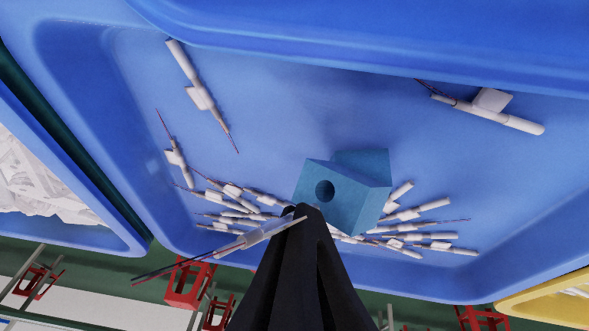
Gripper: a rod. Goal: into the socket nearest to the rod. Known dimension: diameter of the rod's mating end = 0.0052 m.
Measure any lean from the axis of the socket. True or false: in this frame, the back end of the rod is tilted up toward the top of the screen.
False
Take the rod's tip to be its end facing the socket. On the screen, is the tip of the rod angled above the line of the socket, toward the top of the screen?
Yes
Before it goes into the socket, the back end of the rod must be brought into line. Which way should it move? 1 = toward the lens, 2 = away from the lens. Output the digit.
2
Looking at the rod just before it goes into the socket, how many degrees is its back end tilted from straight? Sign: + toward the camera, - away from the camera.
+3°
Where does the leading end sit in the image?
(314, 208)
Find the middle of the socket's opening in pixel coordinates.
(324, 191)
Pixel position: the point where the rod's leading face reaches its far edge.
(309, 208)
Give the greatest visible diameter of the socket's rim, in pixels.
23 px
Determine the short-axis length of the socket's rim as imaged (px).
20 px
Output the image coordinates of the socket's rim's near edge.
(334, 189)
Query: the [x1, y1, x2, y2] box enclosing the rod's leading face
[309, 203, 319, 214]
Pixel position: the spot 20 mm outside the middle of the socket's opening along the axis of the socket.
(301, 192)
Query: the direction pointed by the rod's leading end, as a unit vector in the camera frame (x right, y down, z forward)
[0.53, -0.07, 0.85]
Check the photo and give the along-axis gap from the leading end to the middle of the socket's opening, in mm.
9.1 mm
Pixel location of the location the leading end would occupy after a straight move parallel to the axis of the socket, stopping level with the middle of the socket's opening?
(324, 207)
